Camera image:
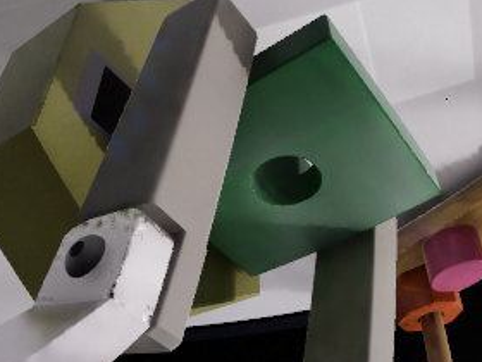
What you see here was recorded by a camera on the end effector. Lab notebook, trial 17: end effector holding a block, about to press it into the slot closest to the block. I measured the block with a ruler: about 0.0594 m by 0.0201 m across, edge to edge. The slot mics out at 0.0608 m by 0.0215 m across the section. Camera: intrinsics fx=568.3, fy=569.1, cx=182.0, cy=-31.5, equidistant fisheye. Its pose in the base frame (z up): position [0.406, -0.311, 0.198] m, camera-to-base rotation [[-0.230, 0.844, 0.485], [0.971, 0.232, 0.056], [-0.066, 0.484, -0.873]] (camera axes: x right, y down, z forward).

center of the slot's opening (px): [171, 154]
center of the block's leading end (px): [192, 198]
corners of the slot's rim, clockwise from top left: [105, 64], [234, 181], [234, 234], [90, 117]
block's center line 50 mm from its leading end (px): [352, 118]
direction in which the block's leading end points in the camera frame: [-0.78, 0.53, 0.33]
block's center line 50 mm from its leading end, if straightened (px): [352, 120]
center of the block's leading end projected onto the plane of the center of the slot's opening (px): [187, 200]
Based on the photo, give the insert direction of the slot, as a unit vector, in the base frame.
[0.80, -0.61, 0.00]
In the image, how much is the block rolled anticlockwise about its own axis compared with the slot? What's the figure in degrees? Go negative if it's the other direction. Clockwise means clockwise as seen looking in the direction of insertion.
-5
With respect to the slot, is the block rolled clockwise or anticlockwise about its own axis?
clockwise
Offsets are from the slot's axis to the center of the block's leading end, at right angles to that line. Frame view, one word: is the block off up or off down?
down
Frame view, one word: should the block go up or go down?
up
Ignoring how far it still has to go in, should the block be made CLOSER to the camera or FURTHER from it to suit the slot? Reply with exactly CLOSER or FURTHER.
FURTHER
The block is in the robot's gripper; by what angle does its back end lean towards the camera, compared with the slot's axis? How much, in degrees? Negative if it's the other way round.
-1
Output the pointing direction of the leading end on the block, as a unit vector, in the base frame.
[0.79, -0.62, 0.02]
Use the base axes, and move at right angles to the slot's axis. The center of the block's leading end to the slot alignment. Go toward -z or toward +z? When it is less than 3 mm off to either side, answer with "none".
-z
